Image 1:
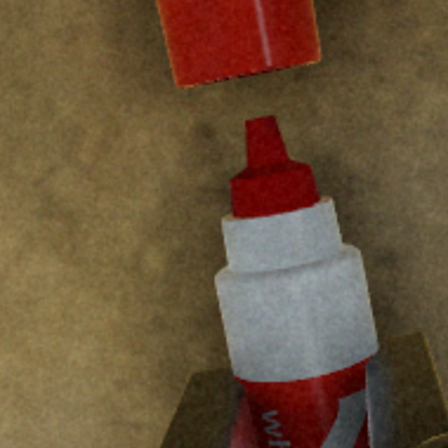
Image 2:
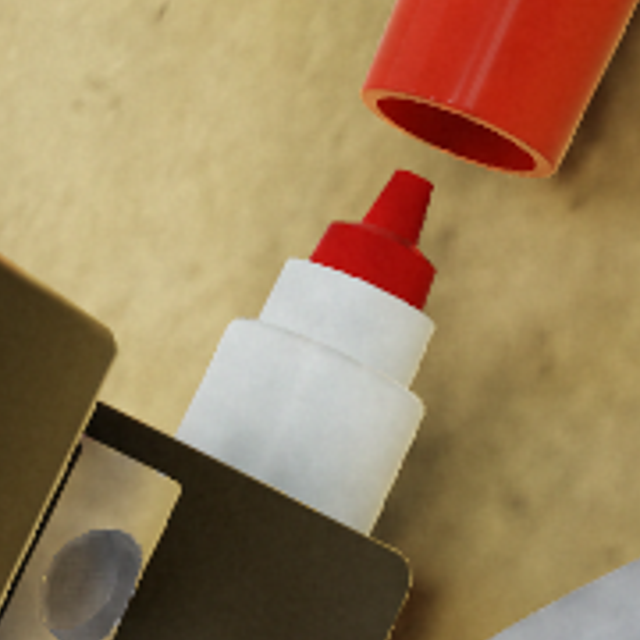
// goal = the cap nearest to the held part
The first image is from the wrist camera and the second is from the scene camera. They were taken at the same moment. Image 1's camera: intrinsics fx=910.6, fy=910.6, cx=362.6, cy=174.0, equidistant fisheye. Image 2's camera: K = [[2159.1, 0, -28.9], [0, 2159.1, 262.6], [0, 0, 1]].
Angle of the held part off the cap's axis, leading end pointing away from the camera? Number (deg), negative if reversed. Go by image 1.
1
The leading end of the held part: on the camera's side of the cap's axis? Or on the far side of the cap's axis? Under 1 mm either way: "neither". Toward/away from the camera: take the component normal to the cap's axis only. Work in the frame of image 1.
Camera's side
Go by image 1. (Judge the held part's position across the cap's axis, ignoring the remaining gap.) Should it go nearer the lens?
No
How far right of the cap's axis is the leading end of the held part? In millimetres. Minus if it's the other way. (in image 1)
0.3
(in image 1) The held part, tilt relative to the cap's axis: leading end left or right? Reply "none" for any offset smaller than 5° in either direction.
none
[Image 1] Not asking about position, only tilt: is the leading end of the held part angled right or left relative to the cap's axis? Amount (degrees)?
Right, 1°
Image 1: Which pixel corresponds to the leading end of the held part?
[259, 117]
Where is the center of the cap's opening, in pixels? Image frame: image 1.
[249, 74]
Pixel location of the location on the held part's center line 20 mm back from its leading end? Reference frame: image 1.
[293, 296]
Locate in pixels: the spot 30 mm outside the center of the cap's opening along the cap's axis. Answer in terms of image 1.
[301, 334]
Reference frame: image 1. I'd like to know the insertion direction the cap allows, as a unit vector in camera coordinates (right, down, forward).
[-0.18, -0.98, -0.11]
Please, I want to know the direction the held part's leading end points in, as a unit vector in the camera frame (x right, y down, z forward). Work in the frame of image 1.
[-0.17, -0.98, -0.09]
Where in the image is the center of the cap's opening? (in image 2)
[455, 134]
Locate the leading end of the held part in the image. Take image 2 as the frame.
[414, 178]
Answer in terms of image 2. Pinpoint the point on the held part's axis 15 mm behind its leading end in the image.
[334, 351]
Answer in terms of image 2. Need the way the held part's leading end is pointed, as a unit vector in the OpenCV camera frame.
[0.43, -0.90, 0.08]
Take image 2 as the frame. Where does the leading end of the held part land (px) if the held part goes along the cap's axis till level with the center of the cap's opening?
[439, 122]
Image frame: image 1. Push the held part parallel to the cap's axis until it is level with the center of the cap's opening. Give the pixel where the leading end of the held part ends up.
[251, 73]
